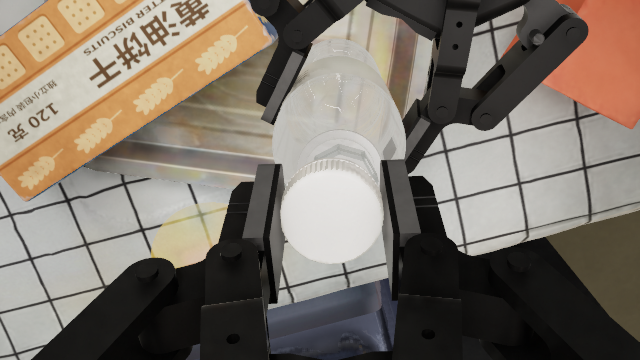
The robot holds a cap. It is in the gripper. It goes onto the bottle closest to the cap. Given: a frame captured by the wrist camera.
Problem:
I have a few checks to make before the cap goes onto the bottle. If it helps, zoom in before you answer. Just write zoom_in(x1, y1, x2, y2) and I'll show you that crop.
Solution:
zoom_in(240, 100, 420, 280)
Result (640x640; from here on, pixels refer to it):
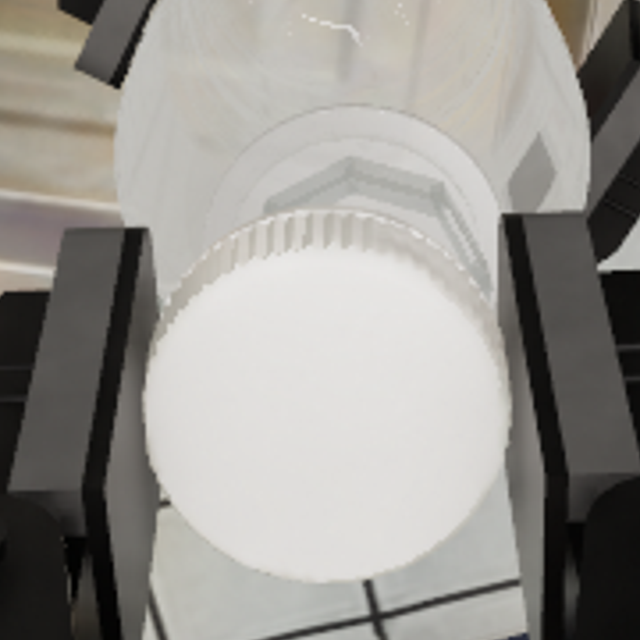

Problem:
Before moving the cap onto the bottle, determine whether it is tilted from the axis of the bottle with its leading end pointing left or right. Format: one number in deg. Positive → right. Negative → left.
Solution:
0

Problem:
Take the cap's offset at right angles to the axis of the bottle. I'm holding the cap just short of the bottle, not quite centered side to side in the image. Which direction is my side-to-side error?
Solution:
Leftward.

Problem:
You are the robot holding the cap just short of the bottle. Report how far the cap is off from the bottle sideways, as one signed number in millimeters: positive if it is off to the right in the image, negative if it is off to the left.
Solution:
-3.4 mm

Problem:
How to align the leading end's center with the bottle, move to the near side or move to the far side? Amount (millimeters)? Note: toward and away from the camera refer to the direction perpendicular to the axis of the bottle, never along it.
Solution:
Far side, 2.6 mm

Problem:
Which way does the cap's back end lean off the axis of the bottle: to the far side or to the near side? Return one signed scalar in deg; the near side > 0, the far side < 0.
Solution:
-1

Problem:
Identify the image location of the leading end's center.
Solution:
(327, 367)

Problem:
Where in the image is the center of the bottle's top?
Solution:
(365, 300)

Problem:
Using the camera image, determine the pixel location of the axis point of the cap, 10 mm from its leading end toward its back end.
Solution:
(326, 414)

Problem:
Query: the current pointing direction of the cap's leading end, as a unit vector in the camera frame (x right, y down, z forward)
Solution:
[0.03, -0.34, 0.94]

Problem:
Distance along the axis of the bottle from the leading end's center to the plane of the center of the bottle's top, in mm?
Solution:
24.5 mm

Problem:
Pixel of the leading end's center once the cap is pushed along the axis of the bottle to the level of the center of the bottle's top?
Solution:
(328, 274)

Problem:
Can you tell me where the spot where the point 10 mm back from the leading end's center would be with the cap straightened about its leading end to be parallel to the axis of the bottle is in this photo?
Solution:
(327, 412)
